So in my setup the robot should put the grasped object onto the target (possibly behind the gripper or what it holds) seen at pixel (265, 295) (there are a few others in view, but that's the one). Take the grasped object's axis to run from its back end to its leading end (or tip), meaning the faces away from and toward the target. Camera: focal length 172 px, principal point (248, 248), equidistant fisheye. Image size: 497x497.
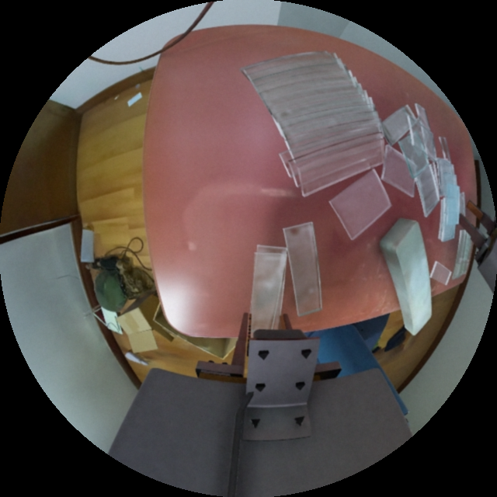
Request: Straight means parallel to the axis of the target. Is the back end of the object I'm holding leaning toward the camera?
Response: Yes.

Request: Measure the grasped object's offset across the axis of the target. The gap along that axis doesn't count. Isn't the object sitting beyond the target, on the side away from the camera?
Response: Yes

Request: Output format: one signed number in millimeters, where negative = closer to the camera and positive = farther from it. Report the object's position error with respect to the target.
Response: 4.4

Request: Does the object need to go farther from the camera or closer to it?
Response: Closer to the camera, by 4.4 mm.

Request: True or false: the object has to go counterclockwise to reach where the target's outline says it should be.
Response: False.
